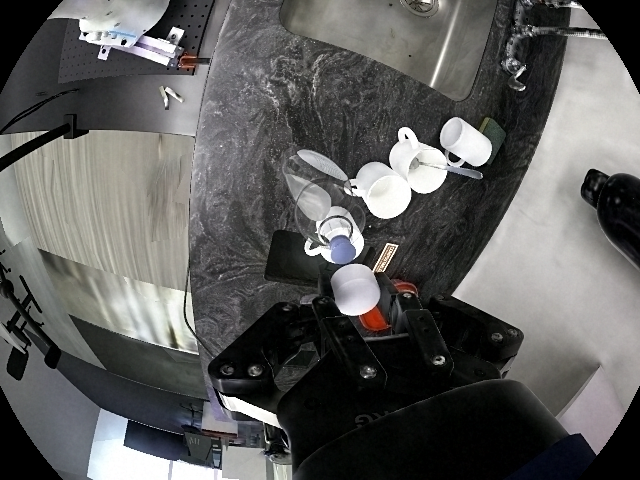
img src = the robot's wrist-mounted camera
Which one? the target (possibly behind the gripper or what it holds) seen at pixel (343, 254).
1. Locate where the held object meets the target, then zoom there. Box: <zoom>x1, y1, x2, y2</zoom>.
<zoom>310, 220, 410, 320</zoom>
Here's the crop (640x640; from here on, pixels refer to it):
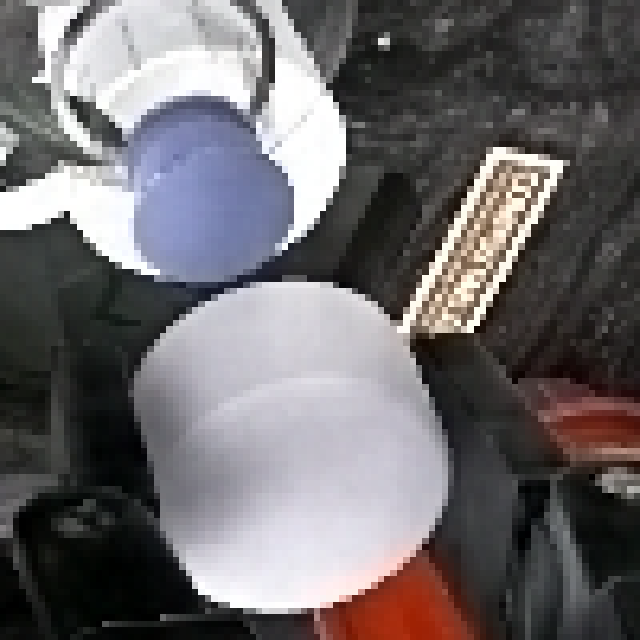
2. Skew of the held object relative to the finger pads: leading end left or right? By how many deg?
Left, 1°
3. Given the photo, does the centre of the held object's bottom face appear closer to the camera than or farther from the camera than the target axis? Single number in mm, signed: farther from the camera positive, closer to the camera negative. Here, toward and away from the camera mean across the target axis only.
+4
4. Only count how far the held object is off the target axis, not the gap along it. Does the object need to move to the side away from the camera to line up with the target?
No
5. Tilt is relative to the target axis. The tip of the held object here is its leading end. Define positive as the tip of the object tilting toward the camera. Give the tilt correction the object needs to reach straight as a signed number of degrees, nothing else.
7
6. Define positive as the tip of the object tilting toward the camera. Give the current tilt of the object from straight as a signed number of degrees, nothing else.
-7
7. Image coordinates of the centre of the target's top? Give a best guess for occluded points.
(215, 220)
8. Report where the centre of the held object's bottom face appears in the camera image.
(272, 401)
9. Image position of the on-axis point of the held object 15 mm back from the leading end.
(300, 490)
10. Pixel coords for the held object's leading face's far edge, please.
(304, 503)
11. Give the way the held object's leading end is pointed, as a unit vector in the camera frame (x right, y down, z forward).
[-0.08, -0.46, 0.89]
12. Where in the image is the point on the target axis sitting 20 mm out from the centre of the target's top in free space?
(250, 328)
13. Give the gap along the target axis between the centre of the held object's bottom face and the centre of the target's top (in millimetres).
28 mm
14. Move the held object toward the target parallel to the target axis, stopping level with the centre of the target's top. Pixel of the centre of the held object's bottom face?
(222, 244)
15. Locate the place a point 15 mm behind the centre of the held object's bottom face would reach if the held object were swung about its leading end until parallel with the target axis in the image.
(304, 501)
